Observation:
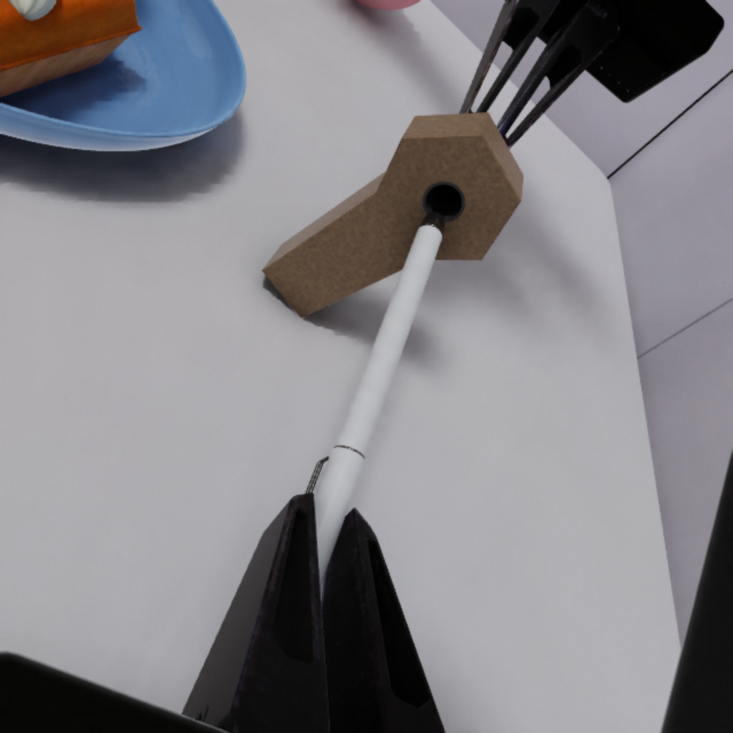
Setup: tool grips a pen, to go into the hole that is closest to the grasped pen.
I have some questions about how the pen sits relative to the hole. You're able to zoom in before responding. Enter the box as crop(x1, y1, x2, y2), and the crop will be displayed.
crop(370, 170, 500, 300)
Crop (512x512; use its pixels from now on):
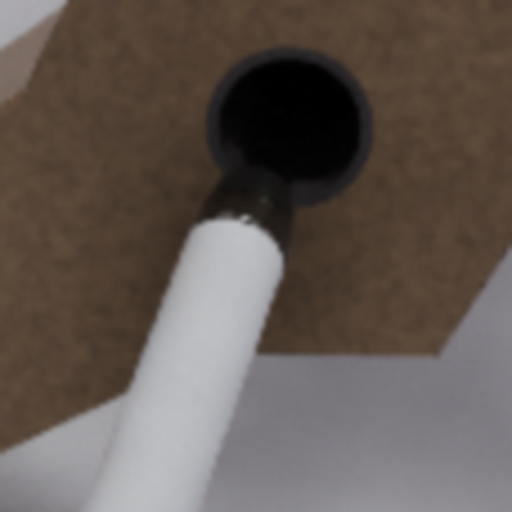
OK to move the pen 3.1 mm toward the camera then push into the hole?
No. Tilt the pen's rear end 20.6 degrees toward the camera, pivoting on its leading end. Then make that move, and slide it straight in.
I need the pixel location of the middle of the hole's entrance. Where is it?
(289, 129)
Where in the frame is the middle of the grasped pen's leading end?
(261, 181)
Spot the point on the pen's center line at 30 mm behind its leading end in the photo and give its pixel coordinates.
(165, 441)
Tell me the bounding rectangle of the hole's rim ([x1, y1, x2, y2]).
[217, 59, 361, 196]
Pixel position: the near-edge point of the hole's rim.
(312, 62)
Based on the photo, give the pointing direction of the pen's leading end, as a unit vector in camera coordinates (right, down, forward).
[0.31, -0.82, 0.48]
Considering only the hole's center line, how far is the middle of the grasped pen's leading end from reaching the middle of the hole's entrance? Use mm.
5.0 mm
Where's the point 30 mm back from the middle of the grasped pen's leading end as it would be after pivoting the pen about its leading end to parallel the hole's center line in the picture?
(204, 343)
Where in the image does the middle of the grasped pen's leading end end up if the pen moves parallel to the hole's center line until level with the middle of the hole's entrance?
(269, 158)
